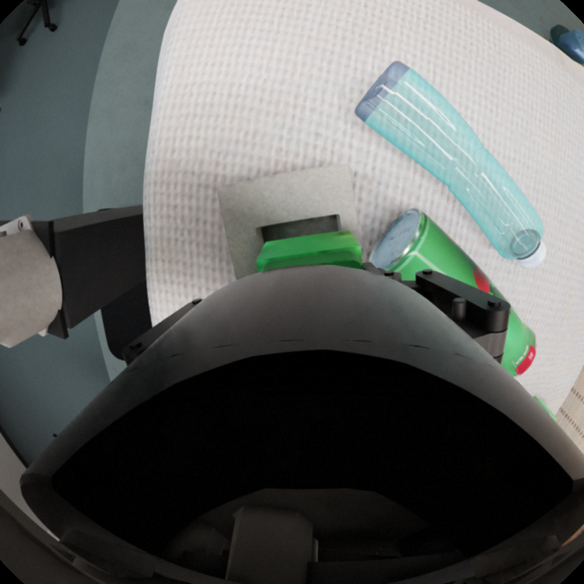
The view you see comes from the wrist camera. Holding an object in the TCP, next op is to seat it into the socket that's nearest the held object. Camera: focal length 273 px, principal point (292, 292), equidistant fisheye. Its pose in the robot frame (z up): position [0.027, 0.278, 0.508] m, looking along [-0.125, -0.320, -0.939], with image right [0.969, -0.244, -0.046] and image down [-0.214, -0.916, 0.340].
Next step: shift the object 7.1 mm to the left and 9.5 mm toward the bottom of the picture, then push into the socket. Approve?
No. That move goes the wrong way. Tilt the object's back end 6.3° toward the top of the picture, pivoting on its leading end. Move the object 7.1 mm to the left and 9.5 mm toward the top of the picture. Then guide it straight in.
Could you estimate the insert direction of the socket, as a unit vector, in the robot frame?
[0.00, 0.00, -1.00]
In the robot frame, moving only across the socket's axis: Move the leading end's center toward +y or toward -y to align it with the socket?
+y
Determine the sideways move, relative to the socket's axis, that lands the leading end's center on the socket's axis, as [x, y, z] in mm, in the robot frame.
[-4.6, 11.0, 0.0]
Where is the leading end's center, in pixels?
(313, 275)
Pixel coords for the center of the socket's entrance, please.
(303, 261)
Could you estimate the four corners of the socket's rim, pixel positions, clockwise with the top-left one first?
(255, 227), (339, 213), (349, 293), (271, 305)
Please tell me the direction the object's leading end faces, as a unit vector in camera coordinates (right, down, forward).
[0.04, -0.44, 0.90]
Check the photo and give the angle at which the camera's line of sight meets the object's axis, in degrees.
22.7°
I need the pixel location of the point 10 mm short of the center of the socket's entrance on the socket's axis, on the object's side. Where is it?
(303, 264)
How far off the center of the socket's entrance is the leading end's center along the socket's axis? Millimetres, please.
Hard to tell when looking along the axis: probably 0 to 11 mm. A side view would settle it.
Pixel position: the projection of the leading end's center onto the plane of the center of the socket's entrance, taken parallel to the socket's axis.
(313, 273)
